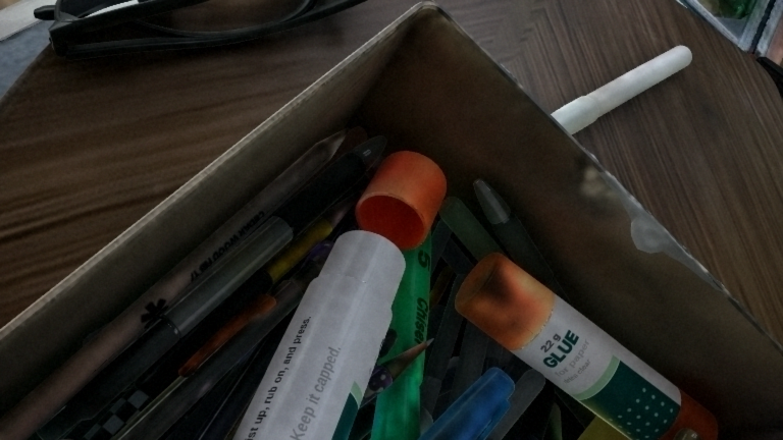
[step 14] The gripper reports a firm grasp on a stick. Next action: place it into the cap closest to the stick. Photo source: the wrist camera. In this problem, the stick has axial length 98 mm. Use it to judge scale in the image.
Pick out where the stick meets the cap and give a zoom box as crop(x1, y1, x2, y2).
crop(60, 10, 490, 440)
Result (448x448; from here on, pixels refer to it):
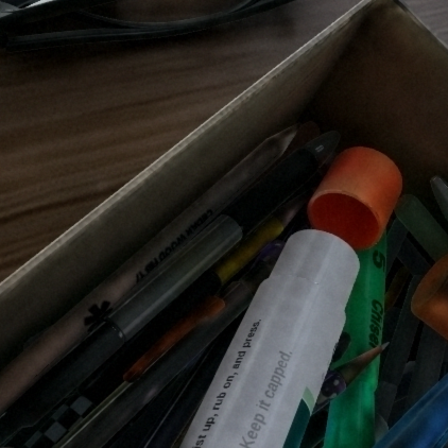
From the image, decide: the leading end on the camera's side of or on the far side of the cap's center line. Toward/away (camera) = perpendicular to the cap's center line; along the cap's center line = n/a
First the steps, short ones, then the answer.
Leading end at (322, 257), cap at (343, 221)
Gap along the axis ≈ 22.1 mm
Pushed straight in, it lands at (347, 210)
Its miss has a component of 11.3 px towards the camera
Scale that way ≈ 2.1 px/mm
Offset = 11.3 / 2.1 = 5.4 mm
Answer: Camera's side
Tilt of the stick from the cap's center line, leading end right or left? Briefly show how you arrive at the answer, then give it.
Leading end at (322, 257)
50 mm back along its center line: (261, 399)
If it were straight, that would be at (250, 393)
The difference has a component of 12.5 px right
At about 3.96 px/mm, that's 12.5 / 3.96 = 3.2 mm
Its tail end leans asin(3.2 / 50) = 4° that way, so its leading end points left
Answer: Left
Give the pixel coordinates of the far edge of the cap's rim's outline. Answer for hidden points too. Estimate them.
(332, 242)
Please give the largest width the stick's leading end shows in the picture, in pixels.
78 px
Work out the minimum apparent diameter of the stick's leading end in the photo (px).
48 px
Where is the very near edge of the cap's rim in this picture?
(356, 198)
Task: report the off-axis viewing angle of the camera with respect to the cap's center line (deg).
47°
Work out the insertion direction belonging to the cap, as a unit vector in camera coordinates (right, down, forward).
[0.34, -0.65, 0.68]
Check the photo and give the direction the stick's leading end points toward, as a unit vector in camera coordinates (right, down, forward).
[0.29, -0.68, 0.67]
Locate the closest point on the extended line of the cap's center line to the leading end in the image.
(319, 268)
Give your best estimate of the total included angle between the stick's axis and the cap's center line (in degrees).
4°
